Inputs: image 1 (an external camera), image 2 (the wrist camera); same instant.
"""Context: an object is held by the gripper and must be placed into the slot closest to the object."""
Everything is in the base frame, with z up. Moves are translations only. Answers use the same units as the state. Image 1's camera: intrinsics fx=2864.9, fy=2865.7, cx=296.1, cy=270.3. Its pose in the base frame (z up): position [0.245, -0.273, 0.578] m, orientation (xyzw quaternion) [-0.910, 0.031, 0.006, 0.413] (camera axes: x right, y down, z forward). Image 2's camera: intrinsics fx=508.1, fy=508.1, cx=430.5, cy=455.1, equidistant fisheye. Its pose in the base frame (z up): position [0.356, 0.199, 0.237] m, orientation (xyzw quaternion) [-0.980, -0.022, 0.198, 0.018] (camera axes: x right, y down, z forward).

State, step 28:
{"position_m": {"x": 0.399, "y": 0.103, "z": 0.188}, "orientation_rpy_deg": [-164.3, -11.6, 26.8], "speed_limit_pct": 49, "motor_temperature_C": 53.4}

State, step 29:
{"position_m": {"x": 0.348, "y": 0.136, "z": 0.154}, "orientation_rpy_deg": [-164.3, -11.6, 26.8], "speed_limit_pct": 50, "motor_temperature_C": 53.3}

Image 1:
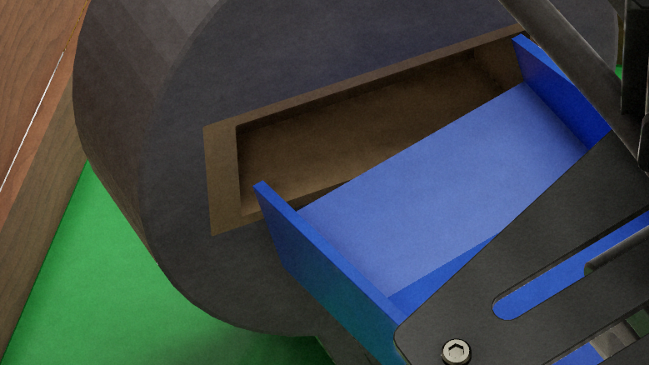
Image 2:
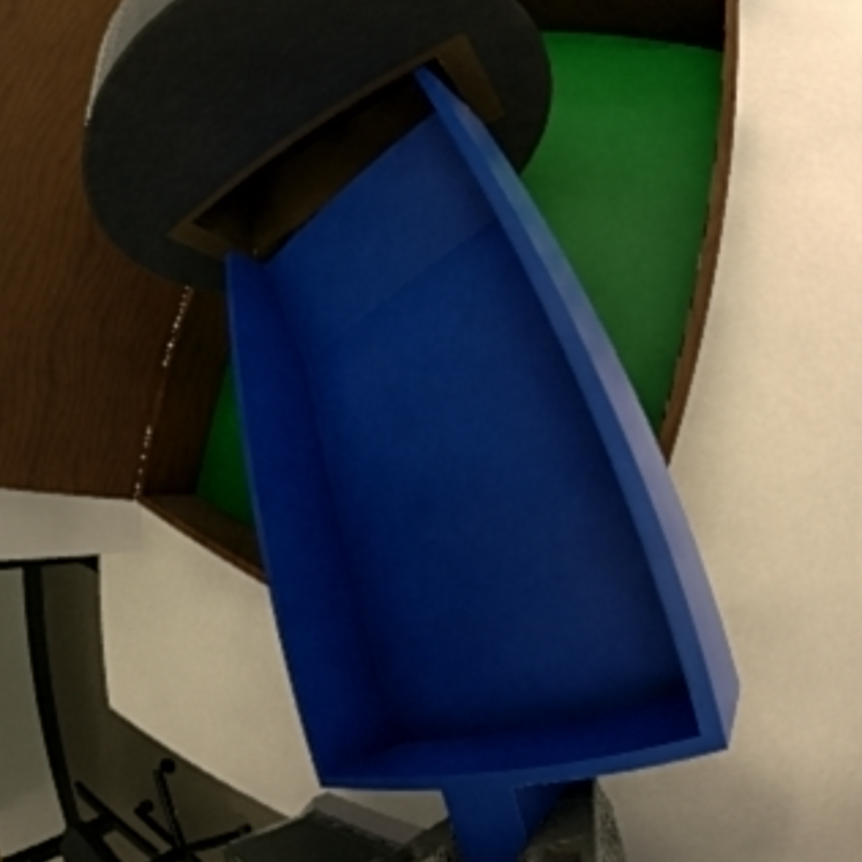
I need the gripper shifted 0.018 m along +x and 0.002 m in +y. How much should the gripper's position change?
{"x": 0.018, "y": 0.002, "z": 0.000}
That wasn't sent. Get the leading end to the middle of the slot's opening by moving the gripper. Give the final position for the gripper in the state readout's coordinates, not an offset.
{"x": 0.345, "y": 0.142, "z": 0.158}
